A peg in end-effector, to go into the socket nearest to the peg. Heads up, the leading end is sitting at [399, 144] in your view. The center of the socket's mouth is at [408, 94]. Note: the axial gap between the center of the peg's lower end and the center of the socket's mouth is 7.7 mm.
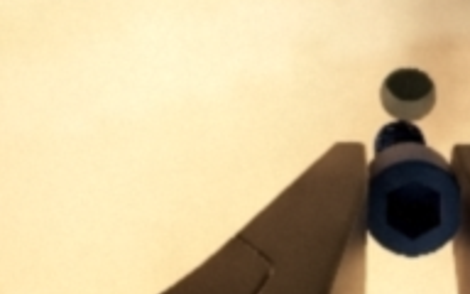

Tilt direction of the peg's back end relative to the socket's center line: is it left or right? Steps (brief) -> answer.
Leading end at [399, 144]
20 mm back along its center line: [408, 187]
If it were straight, that would be at [395, 187]
The difference has a component of 13.3 px right
At about 7.6 px/mm, that's 13.3 / 7.6 = 1.8 mm
Its back end leans asin(1.8 / 20) = 5° that way, so its leading end points left
=> right
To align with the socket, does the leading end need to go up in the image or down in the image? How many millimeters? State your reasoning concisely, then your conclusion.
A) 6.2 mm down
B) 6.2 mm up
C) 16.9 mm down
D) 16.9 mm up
Leading end at [399, 144], socket at [408, 94]
Gap along the axis ≈ 7.7 mm
Pushed straight in, it lands at [400, 131]
Its miss has a component of 37.0 px down in the image
Scale that way ≈ 5.93 px/mm
Offset = 37.0 / 5.93 = 6.2 mm
=> B
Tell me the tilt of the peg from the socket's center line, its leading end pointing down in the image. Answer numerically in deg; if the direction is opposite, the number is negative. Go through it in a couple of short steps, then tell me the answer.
Leading end at [399, 144]
20 mm back along its center line: [408, 187]
If it were straight, that would be at [395, 187]
The difference has a component of 0.7 px up in the image
At about 7.26 px/mm, that's 0.7 / 7.26 = 0.1 mm
Its back end leans asin(0.1 / 20) = 0° that way
=> 0
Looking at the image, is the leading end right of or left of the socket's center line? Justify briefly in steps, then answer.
Leading end at [399, 144], socket at [408, 94]
Gap along the axis ≈ 7.7 mm
Pushed straight in, it lands at [400, 131]
Its miss has a component of 6.8 px left
Scale that way ≈ 6.12 px/mm
Offset = 6.8 / 6.12 = 1.1 mm
=> left
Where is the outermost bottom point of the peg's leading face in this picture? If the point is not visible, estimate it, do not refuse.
[399, 169]
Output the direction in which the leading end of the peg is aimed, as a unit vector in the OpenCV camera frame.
[0.02, -0.16, 0.99]
